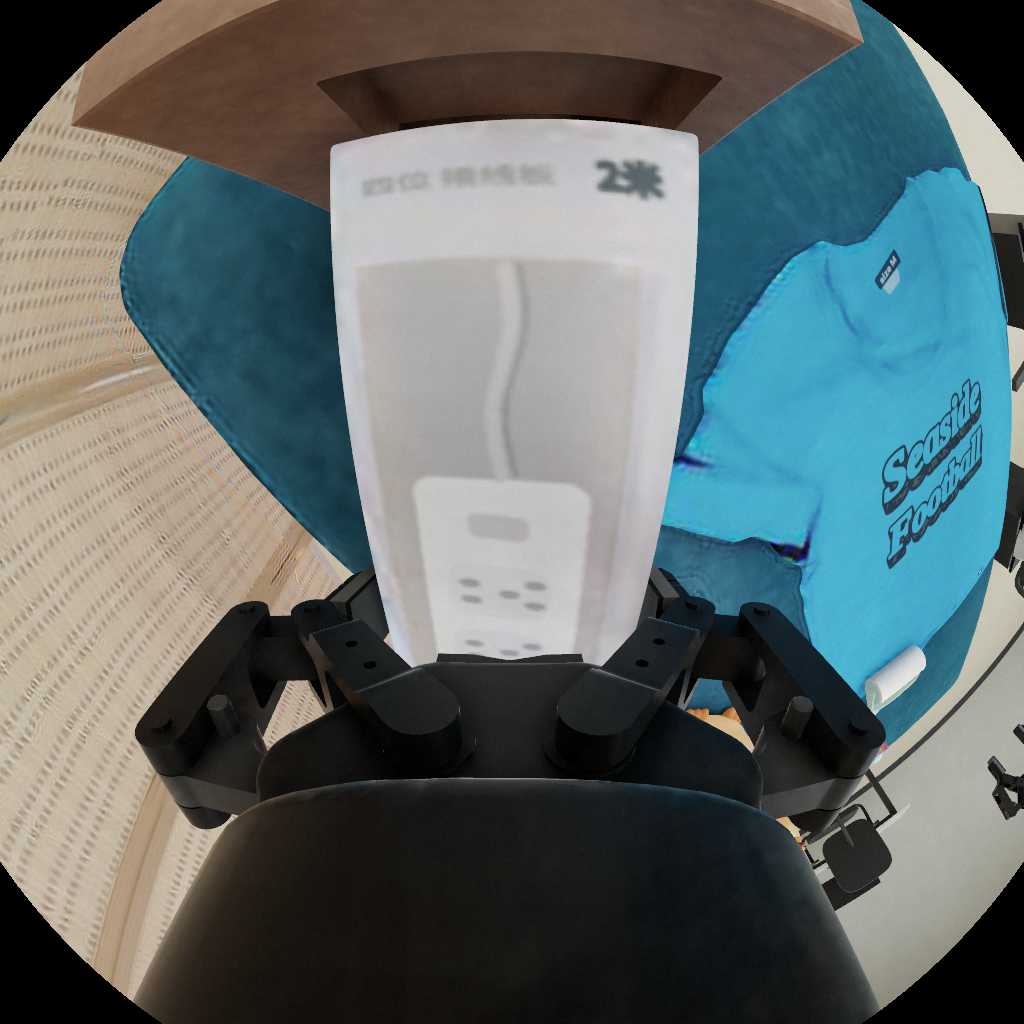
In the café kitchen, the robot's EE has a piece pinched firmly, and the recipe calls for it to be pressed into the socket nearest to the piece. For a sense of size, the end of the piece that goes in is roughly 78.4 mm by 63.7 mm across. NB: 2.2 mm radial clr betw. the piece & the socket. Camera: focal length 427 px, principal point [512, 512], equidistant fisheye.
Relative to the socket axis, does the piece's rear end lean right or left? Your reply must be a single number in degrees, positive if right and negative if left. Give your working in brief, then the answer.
Leading end at [520, 158]
50 mm back along its center line: [518, 329]
If it were straight, that would be at [523, 329]
The difference has a component of 4.4 px left
At about 3.65 px/mm, that's 4.4 / 3.65 = 1.2 mm
Its rear end leans asin(1.2 / 50) = 1° that way, so its leading end points right
=> -1
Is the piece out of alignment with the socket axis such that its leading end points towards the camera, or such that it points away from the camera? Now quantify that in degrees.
towards, 4 degrees
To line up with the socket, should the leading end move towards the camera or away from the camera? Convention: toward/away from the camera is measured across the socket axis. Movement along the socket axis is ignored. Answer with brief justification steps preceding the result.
Leading end at [520, 158], socket at [520, 117]
Gap along the axis ≈ 11.1 mm
Pushed straight in, it lands at [519, 124]
Its miss has a component of 6.9 px away from the camera
Scale that way ≈ 1.46 px/mm
Offset = 6.9 / 1.46 = 4.7 mm
=> towards
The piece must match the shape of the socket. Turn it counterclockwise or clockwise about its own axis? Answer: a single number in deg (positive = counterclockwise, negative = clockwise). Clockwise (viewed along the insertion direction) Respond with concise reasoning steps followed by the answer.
Across its leading end, its midline runs from [383, 171] to [666, 167]
Matched to the socket, that would run from [378, 168] to [662, 171]
So it's rolled about 6° counterclockwise
=> -6
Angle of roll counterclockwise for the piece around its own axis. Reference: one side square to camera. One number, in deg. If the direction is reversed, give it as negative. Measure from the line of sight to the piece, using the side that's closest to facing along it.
+6
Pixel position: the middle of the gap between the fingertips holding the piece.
[511, 577]
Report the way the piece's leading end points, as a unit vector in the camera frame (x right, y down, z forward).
[0.01, -0.87, -0.50]
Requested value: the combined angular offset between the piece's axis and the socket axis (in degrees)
4 degrees
